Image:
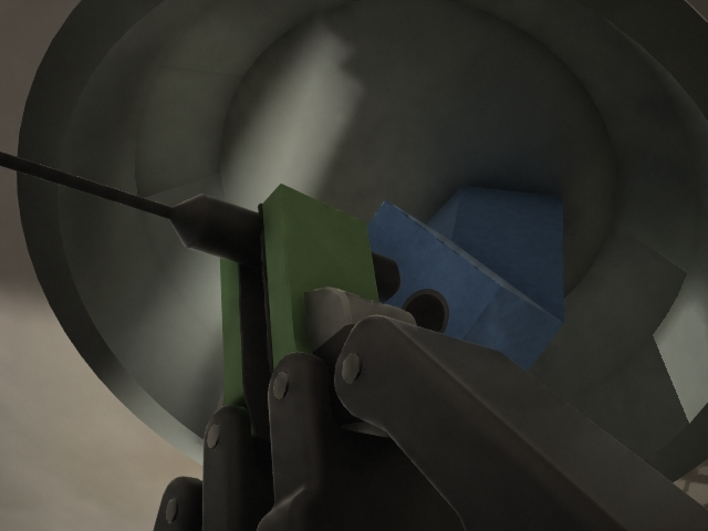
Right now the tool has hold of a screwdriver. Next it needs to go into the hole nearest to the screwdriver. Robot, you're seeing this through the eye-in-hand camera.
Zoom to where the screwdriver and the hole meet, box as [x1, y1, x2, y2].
[350, 250, 480, 380]
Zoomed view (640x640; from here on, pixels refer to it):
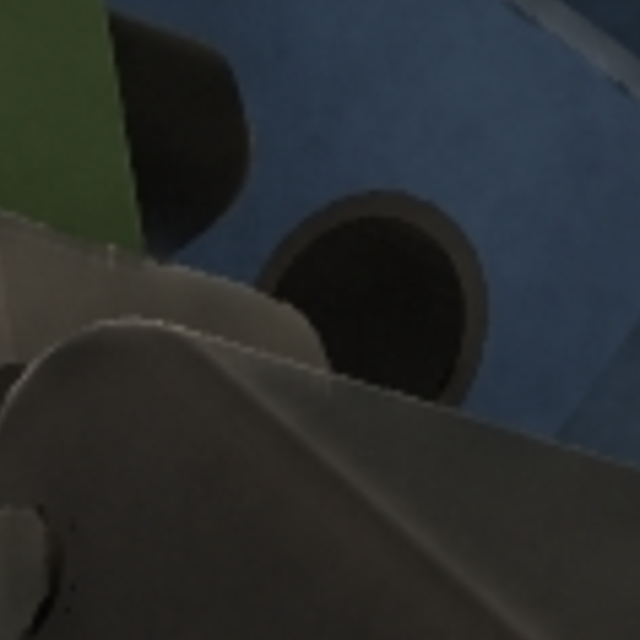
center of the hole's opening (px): (360, 331)
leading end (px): (213, 166)
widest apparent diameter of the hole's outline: 242 px
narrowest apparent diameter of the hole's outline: 197 px
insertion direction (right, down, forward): [0.60, 0.29, 0.74]
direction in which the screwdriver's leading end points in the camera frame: [0.80, 0.26, 0.55]

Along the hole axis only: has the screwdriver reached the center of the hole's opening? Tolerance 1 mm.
no
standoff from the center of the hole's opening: 16.3 mm
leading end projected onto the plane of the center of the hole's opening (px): (395, 256)
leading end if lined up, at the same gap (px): (175, 246)

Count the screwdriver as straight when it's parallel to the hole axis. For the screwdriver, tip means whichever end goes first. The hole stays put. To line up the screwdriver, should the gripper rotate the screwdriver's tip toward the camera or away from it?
Rotate the tip 15° away from the camera.

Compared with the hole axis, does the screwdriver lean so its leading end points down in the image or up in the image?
up

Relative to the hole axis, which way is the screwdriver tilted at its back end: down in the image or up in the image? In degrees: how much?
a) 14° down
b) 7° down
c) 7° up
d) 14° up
b
